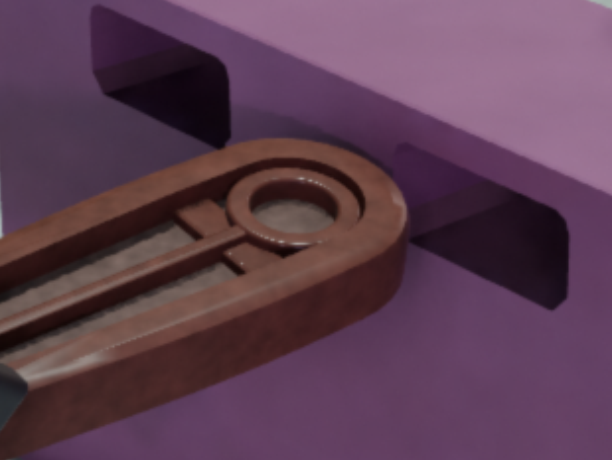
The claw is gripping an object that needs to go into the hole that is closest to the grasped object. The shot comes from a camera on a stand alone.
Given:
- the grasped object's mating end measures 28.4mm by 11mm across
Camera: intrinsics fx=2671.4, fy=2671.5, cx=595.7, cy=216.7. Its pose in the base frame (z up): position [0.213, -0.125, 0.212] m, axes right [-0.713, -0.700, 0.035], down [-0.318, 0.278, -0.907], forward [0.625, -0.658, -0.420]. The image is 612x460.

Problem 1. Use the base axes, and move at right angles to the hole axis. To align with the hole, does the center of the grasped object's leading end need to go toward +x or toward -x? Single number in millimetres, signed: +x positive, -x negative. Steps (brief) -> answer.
Move toward the bottom of the picture ≈ 7.3 mm, along [-0.53, 0.00, -0.85]
Move further from the camera ≈ -12.4 mm, along [0.85, 0.00, -0.53]
x: 7.3 × -0.53 + -12.4 × 0.85 = -14.4 mm
Answer: -14.4
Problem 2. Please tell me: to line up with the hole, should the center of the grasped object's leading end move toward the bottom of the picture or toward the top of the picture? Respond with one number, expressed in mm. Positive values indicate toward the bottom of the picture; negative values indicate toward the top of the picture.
7.3
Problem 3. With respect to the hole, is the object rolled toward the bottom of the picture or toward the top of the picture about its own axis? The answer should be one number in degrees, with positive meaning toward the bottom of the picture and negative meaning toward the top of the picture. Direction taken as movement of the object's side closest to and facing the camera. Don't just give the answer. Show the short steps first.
Across its leading end, its midline runs from (348, 172) to (413, 223)
Matched to the hole, that would run from (347, 181) to (413, 213)
So it's rolled about 12° toward the bottom of the picture
Answer: 12
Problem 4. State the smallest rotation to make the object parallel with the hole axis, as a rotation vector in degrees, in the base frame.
[3, 0, 1]
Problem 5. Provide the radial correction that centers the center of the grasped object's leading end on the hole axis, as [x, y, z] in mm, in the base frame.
[-14.4, 0.0, 0.4]
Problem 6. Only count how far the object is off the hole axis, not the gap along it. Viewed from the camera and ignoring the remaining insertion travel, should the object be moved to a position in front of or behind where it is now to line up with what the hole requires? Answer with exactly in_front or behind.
in_front
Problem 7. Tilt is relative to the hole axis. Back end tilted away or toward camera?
away
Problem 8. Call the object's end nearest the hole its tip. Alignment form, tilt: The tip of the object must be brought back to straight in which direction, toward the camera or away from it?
The tip must be brought back 2° away from the camera.
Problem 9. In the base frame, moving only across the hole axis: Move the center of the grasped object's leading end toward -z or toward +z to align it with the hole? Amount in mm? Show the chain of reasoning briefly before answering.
Move toward the bottom of the picture ≈ 7.3 mm, along [-0.53, 0.00, -0.85]
Move further from the camera ≈ -12.4 mm, along [0.85, 0.00, -0.53]
z: 7.3 × -0.85 + -12.4 × -0.53 = 0.4 mm
Answer: +z, 0.4 mm
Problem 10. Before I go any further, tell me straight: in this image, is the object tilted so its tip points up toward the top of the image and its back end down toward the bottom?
Yes
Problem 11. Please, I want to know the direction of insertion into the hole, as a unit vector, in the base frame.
[0.00, -1.00, 0.00]
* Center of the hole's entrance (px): (478, 225)
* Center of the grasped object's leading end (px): (380, 197)
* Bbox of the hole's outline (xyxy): [392, 142, 569, 310]
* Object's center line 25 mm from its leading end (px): (217, 264)
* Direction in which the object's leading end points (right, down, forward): [0.71, -0.32, 0.63]
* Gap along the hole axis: 2.9 mm
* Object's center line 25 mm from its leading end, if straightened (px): (218, 256)
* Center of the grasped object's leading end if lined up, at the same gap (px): (460, 232)
